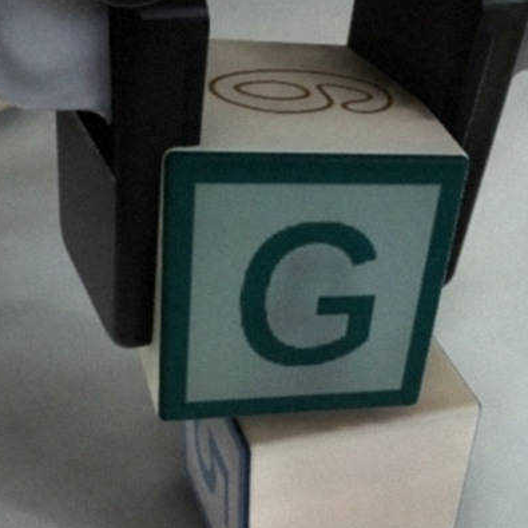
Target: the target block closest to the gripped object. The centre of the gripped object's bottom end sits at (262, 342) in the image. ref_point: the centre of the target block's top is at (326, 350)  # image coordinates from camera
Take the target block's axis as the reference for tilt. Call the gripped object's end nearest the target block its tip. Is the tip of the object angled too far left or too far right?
Too far left
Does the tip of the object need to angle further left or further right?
Further right
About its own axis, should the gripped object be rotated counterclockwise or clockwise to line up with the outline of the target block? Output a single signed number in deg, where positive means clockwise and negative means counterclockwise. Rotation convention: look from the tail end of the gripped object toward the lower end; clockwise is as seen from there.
-5
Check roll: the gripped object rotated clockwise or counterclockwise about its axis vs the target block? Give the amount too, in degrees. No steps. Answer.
5° clockwise
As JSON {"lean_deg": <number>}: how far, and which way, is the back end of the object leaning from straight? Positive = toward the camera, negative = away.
{"lean_deg": -4}
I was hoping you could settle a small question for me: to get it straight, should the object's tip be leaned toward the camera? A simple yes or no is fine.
No
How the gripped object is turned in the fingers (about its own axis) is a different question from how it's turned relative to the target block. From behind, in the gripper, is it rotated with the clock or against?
with
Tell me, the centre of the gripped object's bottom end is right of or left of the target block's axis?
Left
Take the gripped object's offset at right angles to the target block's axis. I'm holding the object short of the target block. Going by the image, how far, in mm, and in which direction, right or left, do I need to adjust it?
7.8 mm, right
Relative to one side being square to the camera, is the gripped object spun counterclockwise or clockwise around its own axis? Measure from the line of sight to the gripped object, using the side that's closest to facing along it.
Counterclockwise
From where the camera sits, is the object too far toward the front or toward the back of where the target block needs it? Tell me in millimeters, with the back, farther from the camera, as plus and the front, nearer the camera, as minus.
-3.6 mm
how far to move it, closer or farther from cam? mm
farther, 3.6 mm
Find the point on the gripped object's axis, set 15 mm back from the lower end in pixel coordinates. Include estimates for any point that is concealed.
(273, 226)
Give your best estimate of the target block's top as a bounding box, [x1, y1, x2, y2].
[175, 268, 487, 451]
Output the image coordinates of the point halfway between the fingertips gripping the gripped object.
(260, 271)
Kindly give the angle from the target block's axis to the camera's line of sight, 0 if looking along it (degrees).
53
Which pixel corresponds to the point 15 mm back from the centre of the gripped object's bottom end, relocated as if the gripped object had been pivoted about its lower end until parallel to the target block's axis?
(265, 231)
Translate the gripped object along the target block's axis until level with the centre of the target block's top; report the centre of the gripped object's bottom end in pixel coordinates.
(261, 363)
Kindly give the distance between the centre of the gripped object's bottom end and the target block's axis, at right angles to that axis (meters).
0.0086
